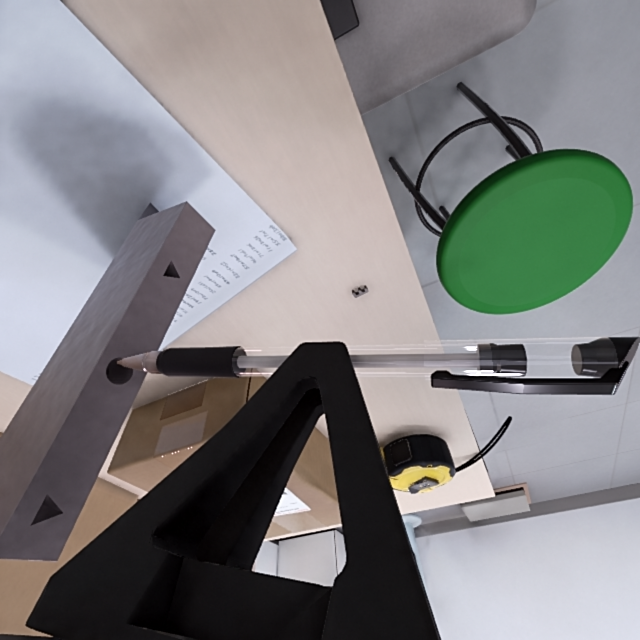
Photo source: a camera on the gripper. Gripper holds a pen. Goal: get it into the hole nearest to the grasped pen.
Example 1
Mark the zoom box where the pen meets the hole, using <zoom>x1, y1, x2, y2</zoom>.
<zoom>20, 290, 190, 460</zoom>
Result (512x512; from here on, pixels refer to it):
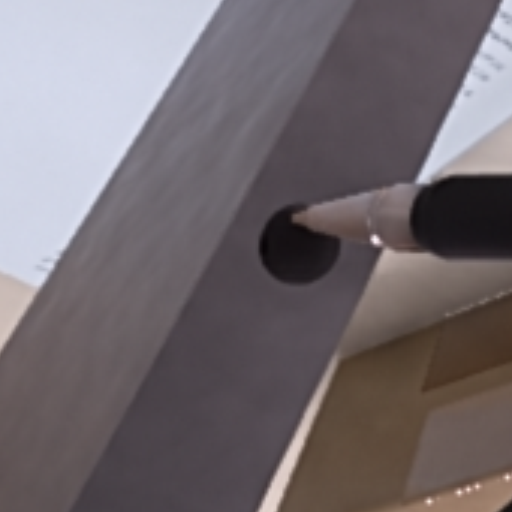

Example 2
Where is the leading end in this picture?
(294, 218)

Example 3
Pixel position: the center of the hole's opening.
(301, 243)

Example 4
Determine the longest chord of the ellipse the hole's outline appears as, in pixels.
86

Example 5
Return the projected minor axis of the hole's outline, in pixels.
80

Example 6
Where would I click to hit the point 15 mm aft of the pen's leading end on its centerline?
(389, 218)

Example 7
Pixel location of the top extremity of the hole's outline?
(302, 202)

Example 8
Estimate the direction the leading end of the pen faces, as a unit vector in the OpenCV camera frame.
[-0.95, 0.04, 0.31]

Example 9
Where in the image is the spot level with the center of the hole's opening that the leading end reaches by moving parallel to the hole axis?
(248, 220)

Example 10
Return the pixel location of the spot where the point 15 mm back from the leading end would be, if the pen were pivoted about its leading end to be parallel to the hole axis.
(363, 215)

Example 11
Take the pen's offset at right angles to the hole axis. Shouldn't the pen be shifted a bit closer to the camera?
No

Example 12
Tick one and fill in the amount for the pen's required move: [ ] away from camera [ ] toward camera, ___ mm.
Away from camera, 7.1 mm

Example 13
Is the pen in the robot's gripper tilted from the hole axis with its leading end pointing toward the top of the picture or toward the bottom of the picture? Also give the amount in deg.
1 deg up

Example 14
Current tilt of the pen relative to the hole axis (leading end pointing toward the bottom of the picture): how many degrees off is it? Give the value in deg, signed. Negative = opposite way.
-1

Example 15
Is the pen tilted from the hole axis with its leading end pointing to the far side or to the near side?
near side

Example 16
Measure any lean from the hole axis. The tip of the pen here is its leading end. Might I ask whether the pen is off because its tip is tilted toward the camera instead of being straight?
Yes
